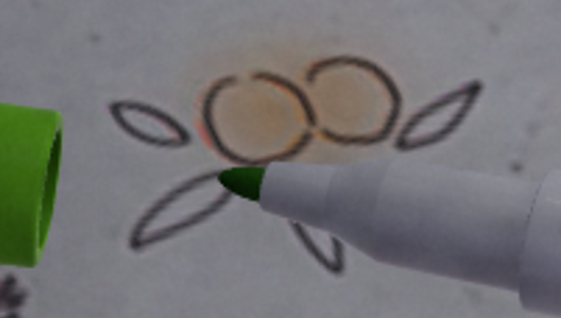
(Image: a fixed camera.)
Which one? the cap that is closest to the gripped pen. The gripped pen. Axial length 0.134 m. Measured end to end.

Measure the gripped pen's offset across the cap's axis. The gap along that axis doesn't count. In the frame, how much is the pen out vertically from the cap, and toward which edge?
2.5 mm, toward the top edge

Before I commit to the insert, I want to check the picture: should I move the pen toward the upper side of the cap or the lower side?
Move it toward the lower side in the picture.

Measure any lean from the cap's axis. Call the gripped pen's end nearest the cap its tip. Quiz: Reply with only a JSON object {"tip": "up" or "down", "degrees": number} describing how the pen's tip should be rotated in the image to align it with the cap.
{"tip": "down", "degrees": 4}

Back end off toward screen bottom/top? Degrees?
Toward screen bottom, 4°

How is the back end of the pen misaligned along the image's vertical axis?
Tilted down

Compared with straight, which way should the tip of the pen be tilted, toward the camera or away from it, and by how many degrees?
Toward the camera, 12°
